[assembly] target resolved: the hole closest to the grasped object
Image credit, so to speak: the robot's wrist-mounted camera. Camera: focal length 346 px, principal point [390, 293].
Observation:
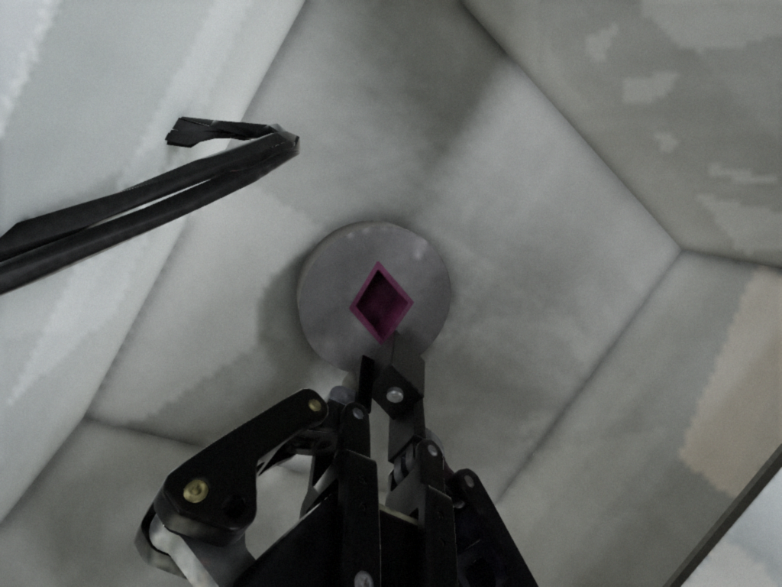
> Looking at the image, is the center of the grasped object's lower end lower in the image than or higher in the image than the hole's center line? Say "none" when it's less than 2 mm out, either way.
lower
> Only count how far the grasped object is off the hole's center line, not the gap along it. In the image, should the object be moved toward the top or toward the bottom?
Top
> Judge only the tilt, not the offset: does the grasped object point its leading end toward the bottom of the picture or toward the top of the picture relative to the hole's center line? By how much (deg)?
up, 13°
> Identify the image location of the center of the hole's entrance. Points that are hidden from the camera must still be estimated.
[380, 305]
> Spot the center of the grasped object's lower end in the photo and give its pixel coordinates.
[396, 358]
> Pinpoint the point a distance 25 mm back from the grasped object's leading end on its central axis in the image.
[392, 394]
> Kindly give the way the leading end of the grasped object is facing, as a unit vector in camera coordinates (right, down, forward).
[0.10, -0.53, 0.84]
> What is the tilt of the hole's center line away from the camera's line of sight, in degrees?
26°
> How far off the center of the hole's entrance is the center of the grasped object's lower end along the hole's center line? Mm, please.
15.4 mm
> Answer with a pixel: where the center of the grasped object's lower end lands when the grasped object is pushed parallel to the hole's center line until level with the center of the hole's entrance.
[388, 345]
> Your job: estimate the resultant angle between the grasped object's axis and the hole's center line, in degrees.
27°
